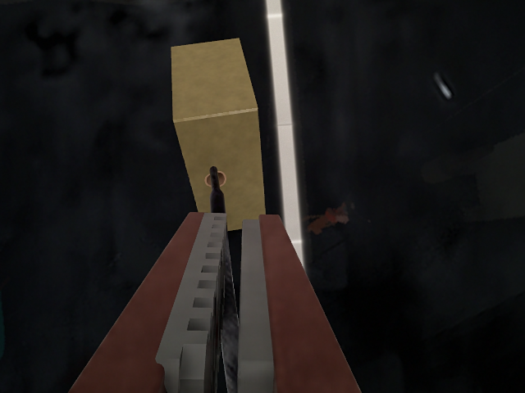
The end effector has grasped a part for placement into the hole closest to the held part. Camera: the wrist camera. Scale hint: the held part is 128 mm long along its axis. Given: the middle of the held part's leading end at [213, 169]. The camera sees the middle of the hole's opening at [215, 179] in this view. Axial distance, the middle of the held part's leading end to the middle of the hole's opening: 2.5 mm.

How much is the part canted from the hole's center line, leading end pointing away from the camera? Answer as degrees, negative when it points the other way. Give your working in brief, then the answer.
If it were straight, the part would be seen about 44° from end-on
It's seen about 42° from end-on
Its tail end leans 44 - 42 = 2° nearer to the camera, so its leading end points further from the camera
So: +2

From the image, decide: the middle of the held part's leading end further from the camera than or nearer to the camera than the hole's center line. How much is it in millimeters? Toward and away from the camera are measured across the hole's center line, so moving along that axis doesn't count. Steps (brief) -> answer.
Leading end at [213, 169], hole at [215, 179]
Gap along the axis ≈ 2.5 mm
Pushed straight in, it lands at [212, 163]
Its miss has a component of 16.3 px nearer to the camera
Scale that way ≈ 2.66 px/mm
Offset = 16.3 / 2.66 = 6.1 mm
So: nearer, 6.1 mm

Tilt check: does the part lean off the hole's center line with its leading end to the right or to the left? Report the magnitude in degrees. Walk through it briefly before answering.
Leading end at [213, 169]
30 mm back along its center line: [226, 264]
If it were straight, that would be at [225, 267]
The difference has a component of 1.7 px to the right
At about 4.79 px/mm, that's 1.7 / 4.79 = 0.4 mm
Its tail end leans asin(0.4 / 30) = 1° that way, so its leading end points to the left
So: left, 1°

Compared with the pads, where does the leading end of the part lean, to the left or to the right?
left

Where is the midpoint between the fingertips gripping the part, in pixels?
[232, 262]

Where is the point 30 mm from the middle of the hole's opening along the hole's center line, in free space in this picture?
[227, 272]

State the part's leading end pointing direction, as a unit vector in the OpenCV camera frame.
[-0.18, -0.71, 0.69]

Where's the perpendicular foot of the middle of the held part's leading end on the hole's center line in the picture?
[216, 185]

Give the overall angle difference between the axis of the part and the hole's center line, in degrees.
2°
